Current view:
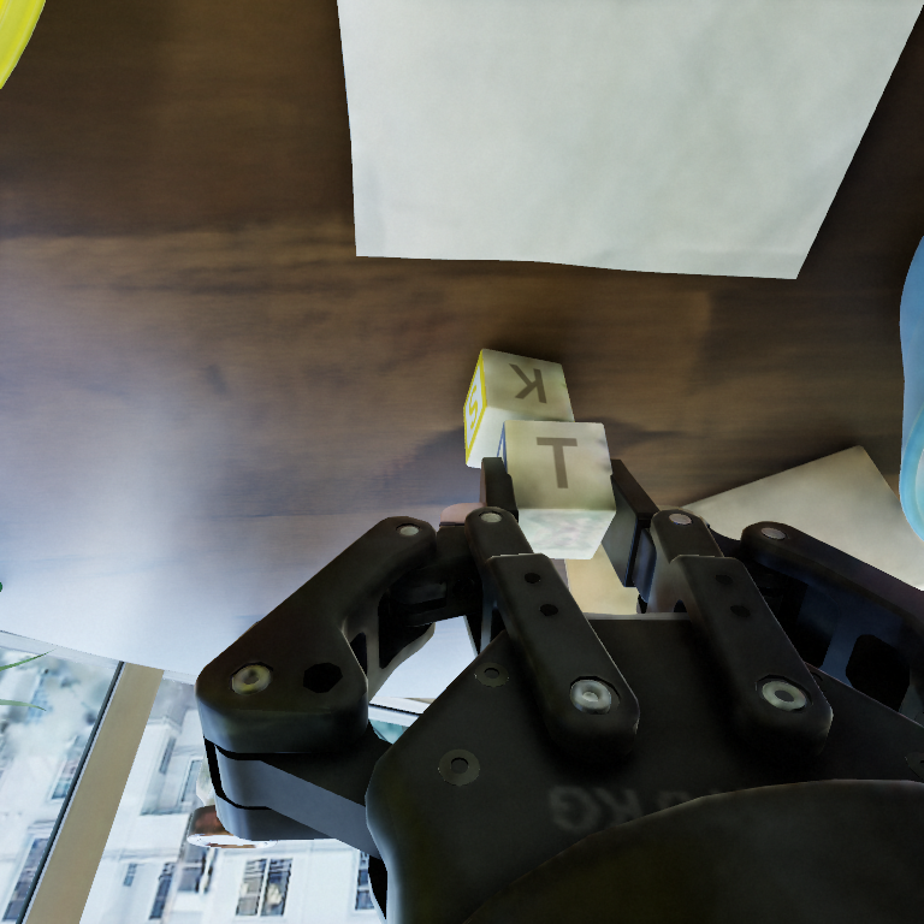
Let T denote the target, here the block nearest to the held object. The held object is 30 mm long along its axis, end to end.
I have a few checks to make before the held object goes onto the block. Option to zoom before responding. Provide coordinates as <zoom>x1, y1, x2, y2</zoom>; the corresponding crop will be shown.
<zoom>370, 330, 630, 590</zoom>
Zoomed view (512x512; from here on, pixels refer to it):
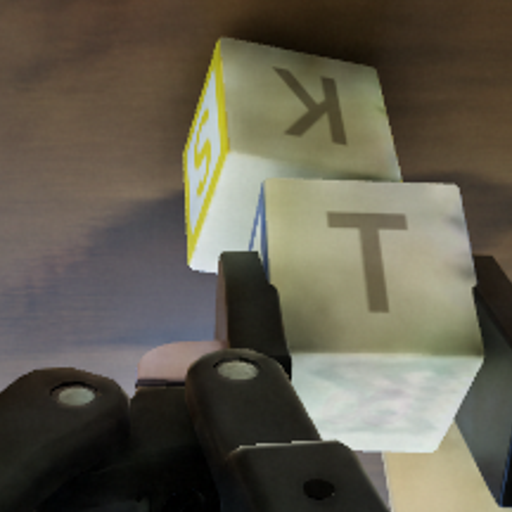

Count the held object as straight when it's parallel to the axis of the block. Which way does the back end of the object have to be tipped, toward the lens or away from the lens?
Toward the lens

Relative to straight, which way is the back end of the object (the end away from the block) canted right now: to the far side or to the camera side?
Far side

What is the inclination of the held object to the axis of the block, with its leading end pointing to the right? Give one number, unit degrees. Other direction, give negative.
1

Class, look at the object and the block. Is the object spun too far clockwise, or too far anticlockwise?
anticlockwise

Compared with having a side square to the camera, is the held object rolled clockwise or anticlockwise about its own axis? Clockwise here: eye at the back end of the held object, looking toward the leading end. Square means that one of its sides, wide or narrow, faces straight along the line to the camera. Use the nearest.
clockwise

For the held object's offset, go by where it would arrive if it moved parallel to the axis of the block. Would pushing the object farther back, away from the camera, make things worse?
No

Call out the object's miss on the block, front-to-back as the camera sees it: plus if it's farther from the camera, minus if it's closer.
-2 mm

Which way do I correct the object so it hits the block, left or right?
left

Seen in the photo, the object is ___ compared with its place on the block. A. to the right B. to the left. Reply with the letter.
A

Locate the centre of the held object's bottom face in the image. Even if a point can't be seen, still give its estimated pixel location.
(342, 237)

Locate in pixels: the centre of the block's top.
(291, 228)

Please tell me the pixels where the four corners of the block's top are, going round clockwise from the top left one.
(227, 151), (407, 179), (346, 296), (185, 273)

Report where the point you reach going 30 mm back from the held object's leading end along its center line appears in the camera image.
(361, 404)

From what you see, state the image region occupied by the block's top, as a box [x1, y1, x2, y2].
[185, 151, 407, 296]

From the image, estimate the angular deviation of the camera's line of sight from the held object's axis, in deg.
54 degrees

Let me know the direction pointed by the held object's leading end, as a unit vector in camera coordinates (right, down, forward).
[-0.01, -0.81, 0.58]

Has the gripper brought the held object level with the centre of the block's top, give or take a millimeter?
no

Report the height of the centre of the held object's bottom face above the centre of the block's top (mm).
5 mm

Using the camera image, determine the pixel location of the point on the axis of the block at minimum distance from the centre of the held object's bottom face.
(293, 252)

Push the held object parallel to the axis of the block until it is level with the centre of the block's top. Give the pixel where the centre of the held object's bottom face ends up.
(339, 214)
